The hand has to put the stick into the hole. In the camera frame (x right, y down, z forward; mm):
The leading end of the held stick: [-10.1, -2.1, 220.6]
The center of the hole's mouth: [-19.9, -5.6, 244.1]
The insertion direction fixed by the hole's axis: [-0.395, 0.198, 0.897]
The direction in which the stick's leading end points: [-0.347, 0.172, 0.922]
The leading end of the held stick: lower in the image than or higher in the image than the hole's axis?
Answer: lower
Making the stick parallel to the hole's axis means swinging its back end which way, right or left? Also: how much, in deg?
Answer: right, 3°
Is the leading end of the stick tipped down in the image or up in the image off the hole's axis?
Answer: up
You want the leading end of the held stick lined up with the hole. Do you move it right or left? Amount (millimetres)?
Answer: 0 mm
